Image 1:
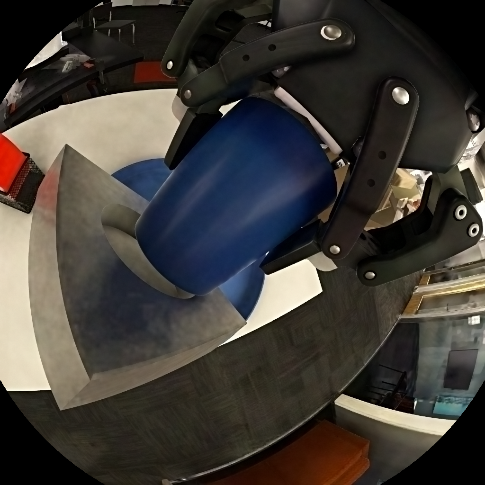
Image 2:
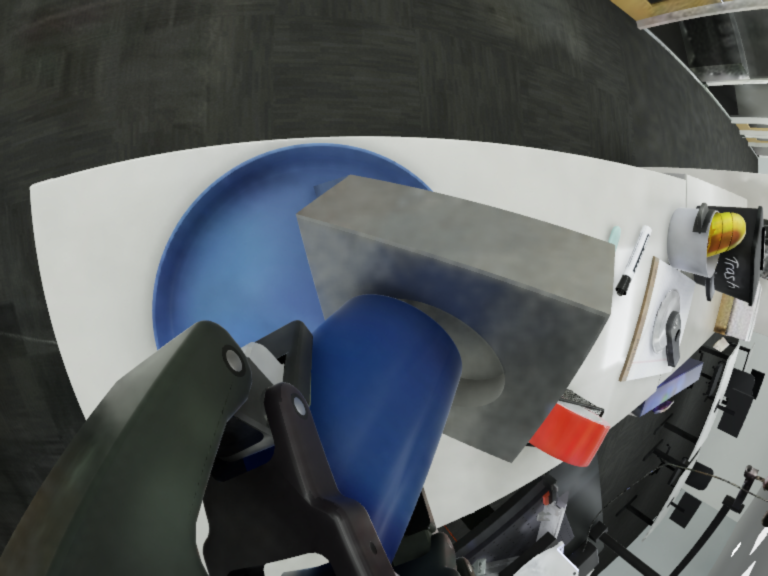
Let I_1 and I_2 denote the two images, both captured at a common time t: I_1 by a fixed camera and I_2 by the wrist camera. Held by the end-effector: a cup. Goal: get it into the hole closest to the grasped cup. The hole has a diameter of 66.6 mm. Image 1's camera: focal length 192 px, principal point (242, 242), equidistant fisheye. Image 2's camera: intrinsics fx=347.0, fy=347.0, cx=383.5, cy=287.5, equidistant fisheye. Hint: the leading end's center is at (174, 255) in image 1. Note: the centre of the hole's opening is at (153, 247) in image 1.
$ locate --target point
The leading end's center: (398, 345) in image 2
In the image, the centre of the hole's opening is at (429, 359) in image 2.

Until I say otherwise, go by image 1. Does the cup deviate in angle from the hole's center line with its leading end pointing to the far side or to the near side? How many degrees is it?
3 degrees to the far side
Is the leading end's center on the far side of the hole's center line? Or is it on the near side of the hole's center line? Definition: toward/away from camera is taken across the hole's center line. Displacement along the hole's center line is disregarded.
far side
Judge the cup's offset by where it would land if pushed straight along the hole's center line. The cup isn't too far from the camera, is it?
Yes, it is.
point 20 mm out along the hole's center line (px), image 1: (178, 220)
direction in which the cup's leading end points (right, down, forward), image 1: [-0.73, 0.67, 0.07]
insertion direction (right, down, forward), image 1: [-0.73, 0.68, 0.02]
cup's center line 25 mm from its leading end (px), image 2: (368, 391)
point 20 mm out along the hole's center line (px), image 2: (406, 396)
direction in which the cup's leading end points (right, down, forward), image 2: [0.48, -0.61, 0.63]
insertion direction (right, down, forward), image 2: [0.52, -0.62, 0.59]
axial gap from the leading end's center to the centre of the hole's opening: 2.5 mm
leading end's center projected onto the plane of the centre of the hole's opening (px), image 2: (401, 341)
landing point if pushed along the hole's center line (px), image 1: (171, 258)
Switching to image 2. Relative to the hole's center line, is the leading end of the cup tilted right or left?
left
